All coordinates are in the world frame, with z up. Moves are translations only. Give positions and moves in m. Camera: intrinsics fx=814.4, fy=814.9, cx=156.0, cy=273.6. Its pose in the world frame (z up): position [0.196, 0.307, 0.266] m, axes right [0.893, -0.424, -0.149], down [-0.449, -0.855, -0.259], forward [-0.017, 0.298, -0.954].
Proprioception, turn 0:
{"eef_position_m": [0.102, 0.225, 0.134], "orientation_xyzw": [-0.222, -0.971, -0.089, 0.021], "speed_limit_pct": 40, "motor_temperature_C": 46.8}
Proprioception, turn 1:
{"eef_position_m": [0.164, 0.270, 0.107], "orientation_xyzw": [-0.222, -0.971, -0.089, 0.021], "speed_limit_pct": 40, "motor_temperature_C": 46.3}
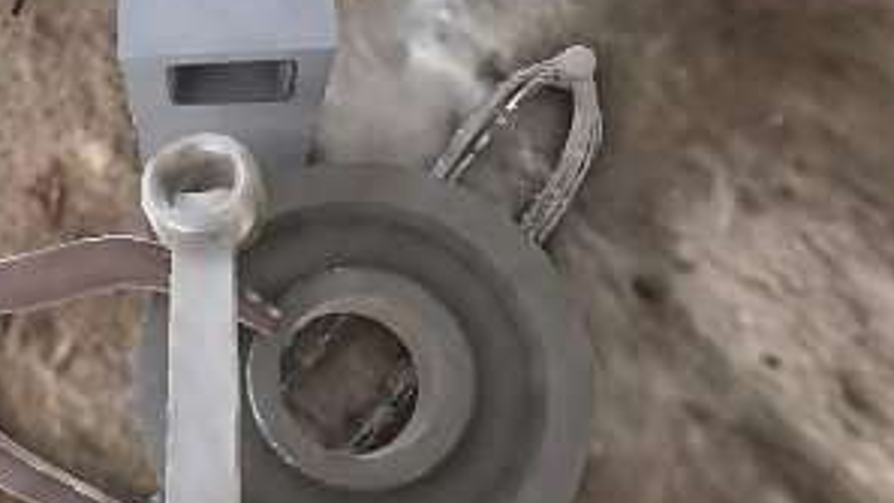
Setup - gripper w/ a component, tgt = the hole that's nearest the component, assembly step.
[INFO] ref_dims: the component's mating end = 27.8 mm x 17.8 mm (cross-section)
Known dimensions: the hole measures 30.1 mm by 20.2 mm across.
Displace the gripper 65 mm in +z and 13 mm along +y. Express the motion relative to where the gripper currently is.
[0.000, 0.013, 0.065]

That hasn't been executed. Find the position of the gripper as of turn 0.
[0.102, 0.225, 0.134]
